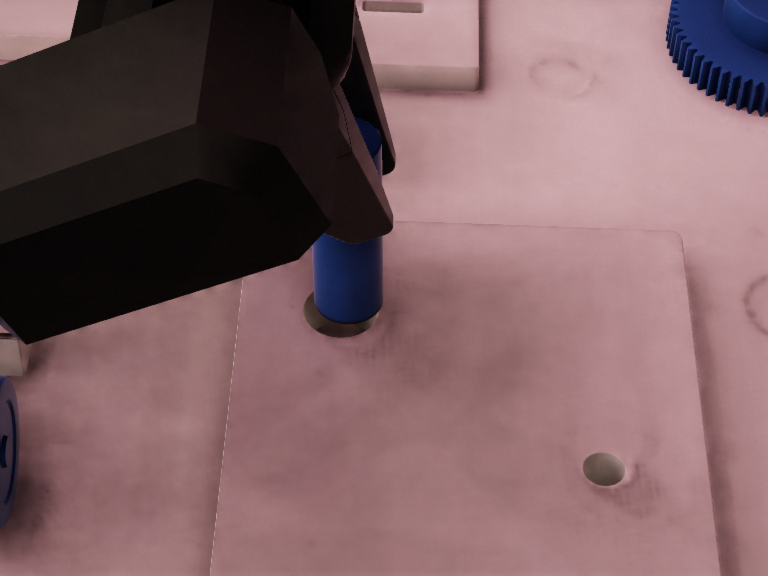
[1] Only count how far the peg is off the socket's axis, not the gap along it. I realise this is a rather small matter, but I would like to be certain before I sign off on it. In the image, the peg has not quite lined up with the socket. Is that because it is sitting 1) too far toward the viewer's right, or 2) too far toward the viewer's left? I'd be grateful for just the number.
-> 1
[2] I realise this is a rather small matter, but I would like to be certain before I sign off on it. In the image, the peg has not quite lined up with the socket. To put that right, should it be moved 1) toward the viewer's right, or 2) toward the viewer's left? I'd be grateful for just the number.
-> 2
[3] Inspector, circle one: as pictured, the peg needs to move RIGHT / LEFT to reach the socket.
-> Left
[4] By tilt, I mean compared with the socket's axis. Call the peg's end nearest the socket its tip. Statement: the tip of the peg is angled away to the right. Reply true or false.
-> true
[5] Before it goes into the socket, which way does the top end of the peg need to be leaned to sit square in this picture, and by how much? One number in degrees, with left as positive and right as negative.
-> -2°
